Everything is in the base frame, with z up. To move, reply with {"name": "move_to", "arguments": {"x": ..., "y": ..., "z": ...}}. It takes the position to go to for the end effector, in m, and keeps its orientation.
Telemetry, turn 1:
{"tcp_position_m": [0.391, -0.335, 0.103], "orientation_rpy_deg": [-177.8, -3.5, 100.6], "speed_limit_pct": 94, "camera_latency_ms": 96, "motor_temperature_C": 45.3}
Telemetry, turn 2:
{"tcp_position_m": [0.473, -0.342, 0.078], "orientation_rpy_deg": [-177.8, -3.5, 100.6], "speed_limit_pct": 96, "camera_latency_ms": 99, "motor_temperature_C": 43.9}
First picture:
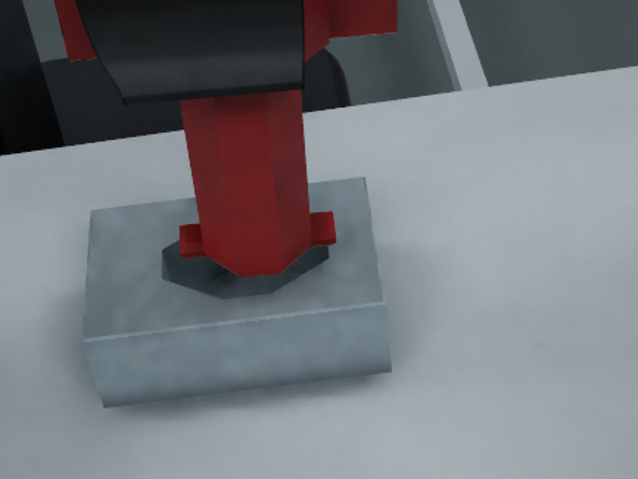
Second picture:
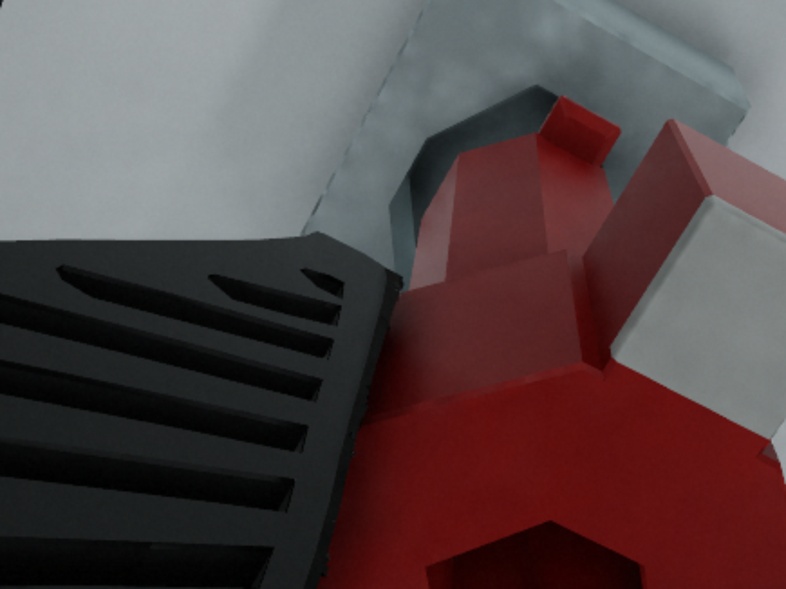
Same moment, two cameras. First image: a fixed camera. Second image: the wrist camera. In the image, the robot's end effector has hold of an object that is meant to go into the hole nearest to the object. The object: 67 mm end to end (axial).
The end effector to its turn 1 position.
{"name": "move_to", "arguments": {"x": 0.391, "y": -0.335, "z": 0.103}}

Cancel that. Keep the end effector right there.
{"name": "move_to", "arguments": {"x": 0.473, "y": -0.342, "z": 0.078}}

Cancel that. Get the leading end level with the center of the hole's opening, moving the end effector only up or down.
{"name": "move_to", "arguments": {"x": 0.473, "y": -0.342, "z": 0.074}}
